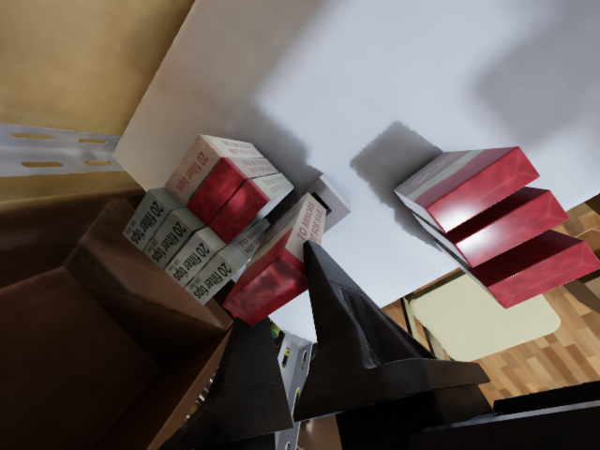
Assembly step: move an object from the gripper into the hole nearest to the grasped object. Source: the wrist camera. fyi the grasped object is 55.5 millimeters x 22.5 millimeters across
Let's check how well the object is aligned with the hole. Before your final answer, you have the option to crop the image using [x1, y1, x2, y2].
[240, 170, 400, 330]
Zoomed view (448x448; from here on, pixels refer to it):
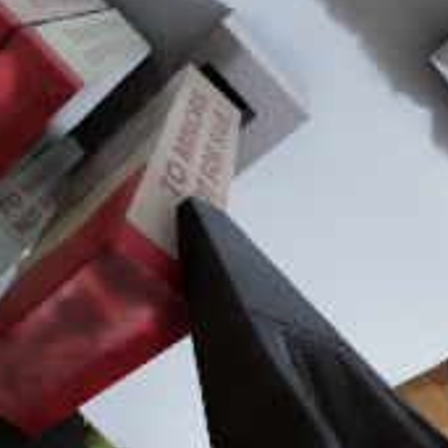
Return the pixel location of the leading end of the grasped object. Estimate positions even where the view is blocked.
(156, 142)
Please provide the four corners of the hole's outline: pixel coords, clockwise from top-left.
(90, 170), (207, 60), (258, 115), (136, 218)
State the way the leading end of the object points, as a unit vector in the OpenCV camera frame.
[0.17, -0.47, 0.86]
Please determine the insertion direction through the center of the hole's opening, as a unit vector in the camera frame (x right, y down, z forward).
[0.20, -0.30, 0.93]
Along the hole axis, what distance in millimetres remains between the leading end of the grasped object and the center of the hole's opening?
Unclear at this size: probably 2 to 22 mm. A closer look would help.
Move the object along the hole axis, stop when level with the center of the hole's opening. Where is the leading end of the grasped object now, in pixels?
(160, 136)
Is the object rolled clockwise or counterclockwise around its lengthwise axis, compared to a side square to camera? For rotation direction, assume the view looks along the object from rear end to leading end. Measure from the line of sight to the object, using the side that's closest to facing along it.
clockwise
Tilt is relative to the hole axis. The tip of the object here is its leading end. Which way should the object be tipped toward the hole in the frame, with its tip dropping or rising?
dropping
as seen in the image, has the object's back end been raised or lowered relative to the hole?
it's been lowered.
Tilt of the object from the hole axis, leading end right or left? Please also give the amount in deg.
left, 1 deg
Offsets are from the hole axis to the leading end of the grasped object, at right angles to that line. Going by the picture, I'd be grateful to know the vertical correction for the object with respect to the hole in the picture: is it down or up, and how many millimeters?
Down, 2.3 mm
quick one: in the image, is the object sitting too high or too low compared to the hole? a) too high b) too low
a
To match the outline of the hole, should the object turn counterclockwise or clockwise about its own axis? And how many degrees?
clockwise, 1 deg
